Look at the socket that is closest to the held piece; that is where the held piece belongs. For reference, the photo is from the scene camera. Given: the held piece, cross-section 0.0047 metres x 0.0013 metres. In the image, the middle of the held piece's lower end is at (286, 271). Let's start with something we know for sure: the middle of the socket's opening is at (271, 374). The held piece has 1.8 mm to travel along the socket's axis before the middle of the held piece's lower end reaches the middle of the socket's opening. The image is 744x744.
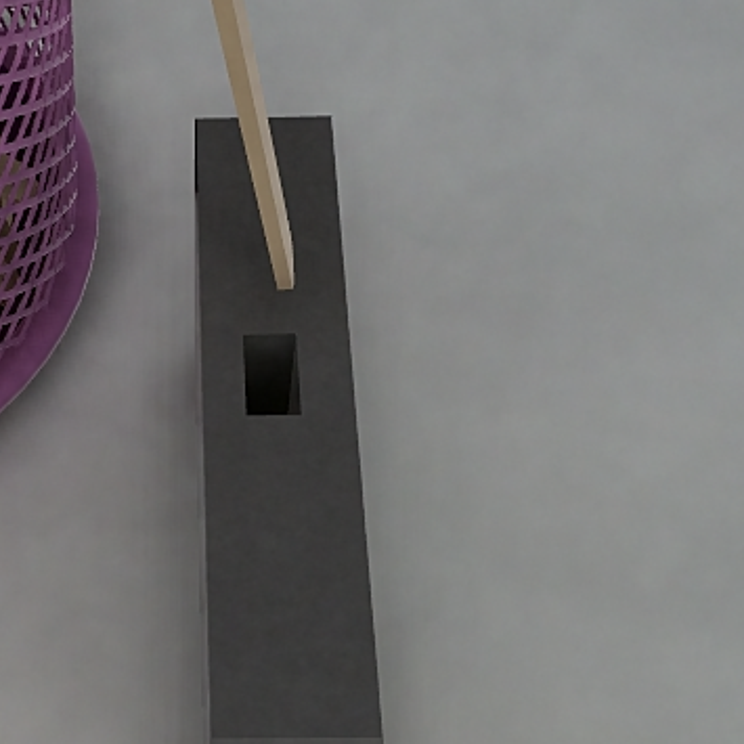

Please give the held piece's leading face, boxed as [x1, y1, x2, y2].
[278, 247, 294, 296]
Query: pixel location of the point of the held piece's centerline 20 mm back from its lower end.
(263, 167)
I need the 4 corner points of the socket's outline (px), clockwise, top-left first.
(242, 334), (296, 333), (301, 415), (246, 416)
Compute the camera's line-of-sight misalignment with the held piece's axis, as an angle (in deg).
24°
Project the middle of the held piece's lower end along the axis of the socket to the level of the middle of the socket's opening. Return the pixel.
(285, 282)
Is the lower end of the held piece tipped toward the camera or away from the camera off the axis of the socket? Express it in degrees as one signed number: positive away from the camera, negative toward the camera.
10
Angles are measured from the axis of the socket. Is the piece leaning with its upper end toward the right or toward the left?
Its upper end is leaning toward the left.
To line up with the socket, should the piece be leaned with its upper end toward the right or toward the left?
Its upper end should be leaned toward the right.
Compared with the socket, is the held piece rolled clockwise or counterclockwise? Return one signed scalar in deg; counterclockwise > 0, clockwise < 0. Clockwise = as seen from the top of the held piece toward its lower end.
-2
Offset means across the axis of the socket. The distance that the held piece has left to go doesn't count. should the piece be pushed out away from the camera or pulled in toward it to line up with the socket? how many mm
pulled in toward the camera, 9.5 mm
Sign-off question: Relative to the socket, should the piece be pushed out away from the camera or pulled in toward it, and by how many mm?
In toward the camera, 9.5 mm
